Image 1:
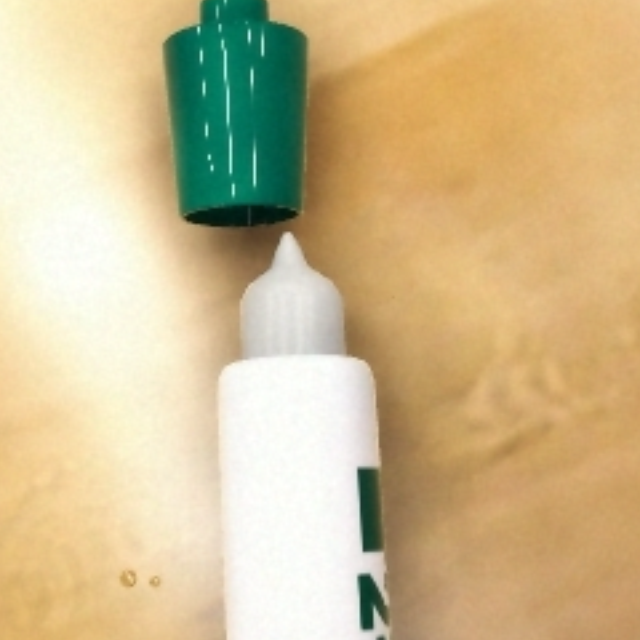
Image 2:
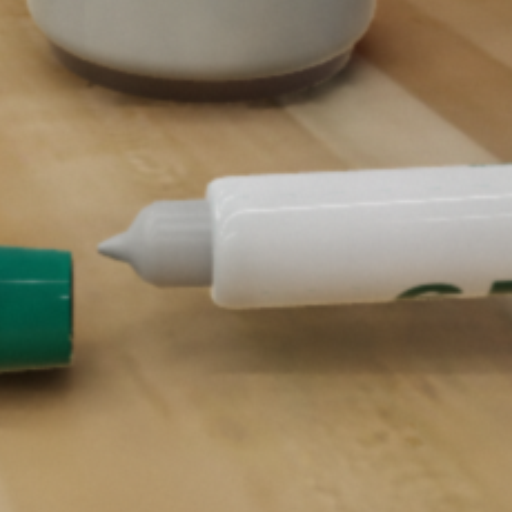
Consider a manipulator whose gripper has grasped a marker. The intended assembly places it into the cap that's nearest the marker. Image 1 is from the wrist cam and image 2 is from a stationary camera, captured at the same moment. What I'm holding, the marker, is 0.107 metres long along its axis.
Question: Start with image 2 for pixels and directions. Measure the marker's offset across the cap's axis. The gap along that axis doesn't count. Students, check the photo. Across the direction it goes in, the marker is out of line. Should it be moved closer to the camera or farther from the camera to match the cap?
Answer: Closer

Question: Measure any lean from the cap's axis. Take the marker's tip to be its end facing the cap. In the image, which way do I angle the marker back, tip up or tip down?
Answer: Tip up

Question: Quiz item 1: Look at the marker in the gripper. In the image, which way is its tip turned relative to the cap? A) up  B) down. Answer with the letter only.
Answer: B

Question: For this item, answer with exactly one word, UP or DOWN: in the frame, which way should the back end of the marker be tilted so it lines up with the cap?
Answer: DOWN

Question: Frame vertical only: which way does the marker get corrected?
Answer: Toward the bottom

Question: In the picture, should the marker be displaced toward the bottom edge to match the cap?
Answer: Yes
